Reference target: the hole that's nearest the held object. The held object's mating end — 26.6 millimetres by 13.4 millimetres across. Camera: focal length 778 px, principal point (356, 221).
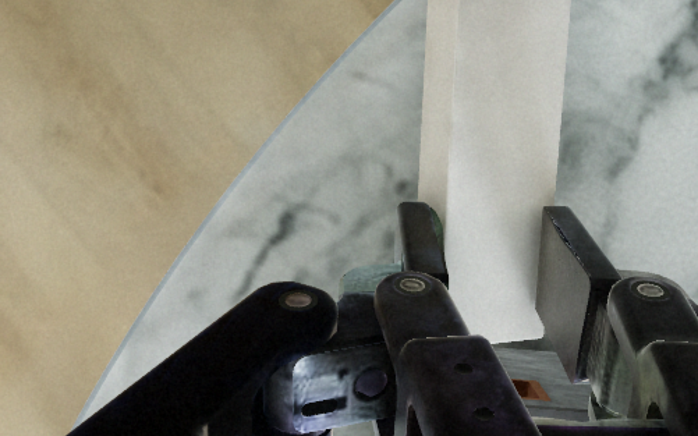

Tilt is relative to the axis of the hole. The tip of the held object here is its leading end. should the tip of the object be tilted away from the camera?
no
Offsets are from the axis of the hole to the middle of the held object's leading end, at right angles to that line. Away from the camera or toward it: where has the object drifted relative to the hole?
Toward it
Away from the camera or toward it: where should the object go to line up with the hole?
Away from it
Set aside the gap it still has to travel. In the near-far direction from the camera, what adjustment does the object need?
Move it farther from the camera.
